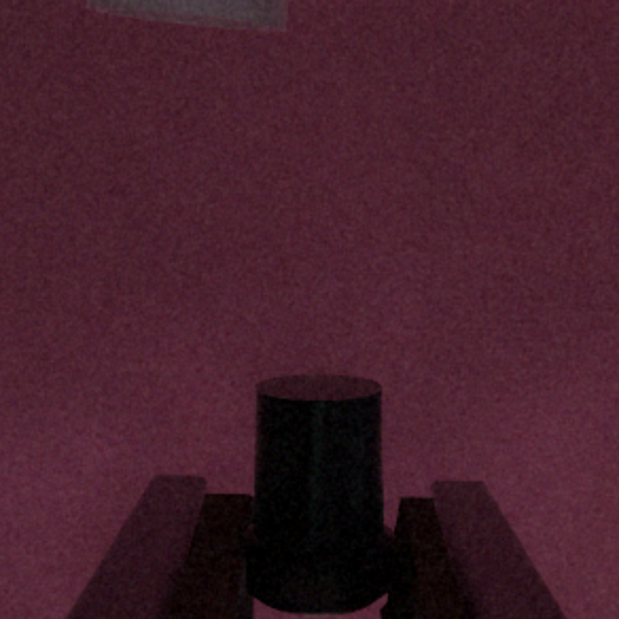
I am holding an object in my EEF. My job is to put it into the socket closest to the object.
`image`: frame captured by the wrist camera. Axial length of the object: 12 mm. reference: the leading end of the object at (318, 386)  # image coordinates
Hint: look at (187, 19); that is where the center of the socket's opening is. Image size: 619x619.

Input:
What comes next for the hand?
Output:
Tilt the object's back end 5.3 degrees left, pivoting on its leading end. Shift the object 8.3 mm left and 3.5 mm closer to the camera. Then guide it straight in.
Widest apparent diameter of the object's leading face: 129 px
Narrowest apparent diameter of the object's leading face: 27 px
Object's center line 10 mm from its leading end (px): (318, 559)
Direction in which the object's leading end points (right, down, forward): [0.00, -0.98, -0.20]
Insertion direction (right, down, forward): [0.10, -0.97, -0.22]
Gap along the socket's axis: 18.4 mm
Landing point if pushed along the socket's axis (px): (352, 40)
